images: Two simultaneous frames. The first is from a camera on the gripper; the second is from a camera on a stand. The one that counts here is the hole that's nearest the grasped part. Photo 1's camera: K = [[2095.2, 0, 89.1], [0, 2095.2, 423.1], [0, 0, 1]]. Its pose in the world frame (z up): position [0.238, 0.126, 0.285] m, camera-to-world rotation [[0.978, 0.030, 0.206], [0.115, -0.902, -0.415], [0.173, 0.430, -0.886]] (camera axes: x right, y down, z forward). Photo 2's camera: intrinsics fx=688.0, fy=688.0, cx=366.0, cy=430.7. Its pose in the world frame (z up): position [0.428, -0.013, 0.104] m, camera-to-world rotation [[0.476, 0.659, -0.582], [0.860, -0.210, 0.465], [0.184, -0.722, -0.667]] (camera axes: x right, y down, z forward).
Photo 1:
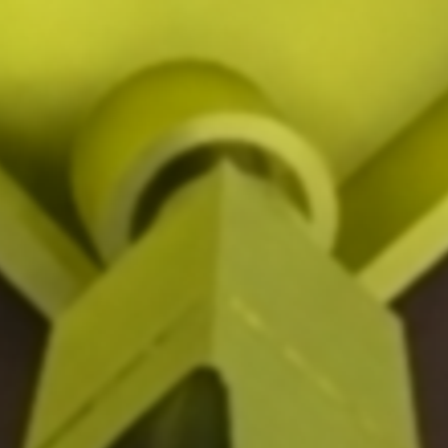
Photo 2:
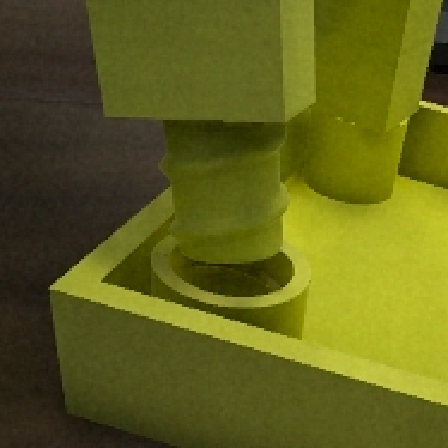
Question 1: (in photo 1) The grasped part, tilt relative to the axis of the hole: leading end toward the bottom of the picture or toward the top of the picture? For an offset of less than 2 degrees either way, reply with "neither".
neither
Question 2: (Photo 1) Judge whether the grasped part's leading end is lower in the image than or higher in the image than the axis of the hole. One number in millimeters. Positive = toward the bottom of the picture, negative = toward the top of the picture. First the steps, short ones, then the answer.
Leading end at [228, 243], hole at [221, 228]
Gap along the axis ≈ 3.7 mm
Pushed straight in, it lands at [222, 233]
Its miss has a component of 5.0 px toward the bottom of the picture
Scale that way ≈ 7.06 px/mm
Offset = 5.0 / 7.06 = 0.7 mm
So: 0.7
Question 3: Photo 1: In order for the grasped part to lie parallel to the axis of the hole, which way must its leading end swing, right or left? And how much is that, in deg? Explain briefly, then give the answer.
Leading end at [228, 243]
30 mm back along its center line: [223, 337]
If it were straight, that would be at [287, 332]
The difference has a component of 61.6 px left
At about 8.2 px/mm, that's 61.6 / 8.2 = 7.5 mm
Its rear end leans asin(7.5 / 30) = 14° that way, so its leading end points right
So: Left, 14 degrees
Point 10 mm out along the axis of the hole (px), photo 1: [238, 255]
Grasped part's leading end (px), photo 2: [231, 248]
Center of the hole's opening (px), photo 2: [233, 263]
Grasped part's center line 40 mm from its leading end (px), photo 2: [211, 12]
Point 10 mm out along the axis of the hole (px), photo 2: [236, 217]
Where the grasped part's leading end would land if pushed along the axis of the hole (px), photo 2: [230, 264]
